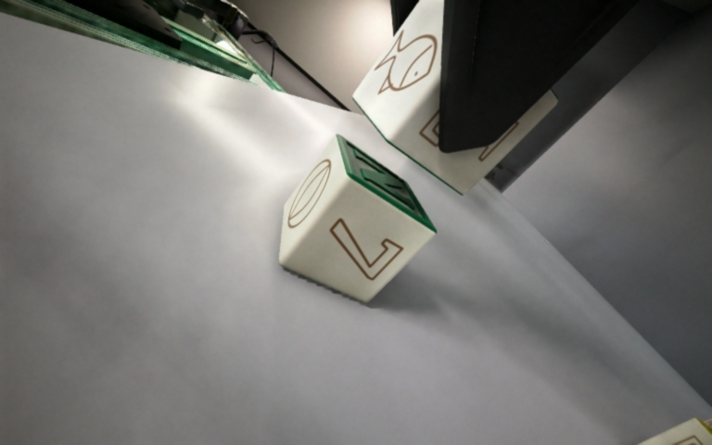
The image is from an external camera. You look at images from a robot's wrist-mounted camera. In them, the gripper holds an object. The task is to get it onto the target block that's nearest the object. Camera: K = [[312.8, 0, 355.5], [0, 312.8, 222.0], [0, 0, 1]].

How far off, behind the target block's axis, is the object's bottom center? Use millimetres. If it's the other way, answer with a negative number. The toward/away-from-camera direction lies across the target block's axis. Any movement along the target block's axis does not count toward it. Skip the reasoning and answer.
3
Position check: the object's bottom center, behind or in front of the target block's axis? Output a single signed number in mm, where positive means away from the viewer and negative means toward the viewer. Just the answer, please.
3
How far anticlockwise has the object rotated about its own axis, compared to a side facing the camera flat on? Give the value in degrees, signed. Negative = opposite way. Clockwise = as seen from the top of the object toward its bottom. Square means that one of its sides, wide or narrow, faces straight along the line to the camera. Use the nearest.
34
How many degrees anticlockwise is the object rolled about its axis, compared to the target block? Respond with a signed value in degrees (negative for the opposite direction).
9
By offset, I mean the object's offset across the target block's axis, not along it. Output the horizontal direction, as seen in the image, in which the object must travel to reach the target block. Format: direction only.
right
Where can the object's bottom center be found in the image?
[405, 146]
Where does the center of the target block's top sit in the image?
[384, 178]
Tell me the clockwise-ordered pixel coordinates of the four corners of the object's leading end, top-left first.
[349, 96], [417, 148], [464, 199], [384, 142]
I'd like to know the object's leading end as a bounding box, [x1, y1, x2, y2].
[349, 96, 464, 199]
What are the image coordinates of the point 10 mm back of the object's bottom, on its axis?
[430, 115]
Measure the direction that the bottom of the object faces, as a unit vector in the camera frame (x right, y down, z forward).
[-0.61, 0.71, 0.37]
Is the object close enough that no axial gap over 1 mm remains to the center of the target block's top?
No
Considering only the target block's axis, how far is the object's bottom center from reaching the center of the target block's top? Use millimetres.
10 mm
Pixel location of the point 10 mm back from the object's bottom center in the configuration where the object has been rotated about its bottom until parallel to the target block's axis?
[430, 115]
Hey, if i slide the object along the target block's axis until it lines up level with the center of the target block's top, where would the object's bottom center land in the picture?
[382, 173]
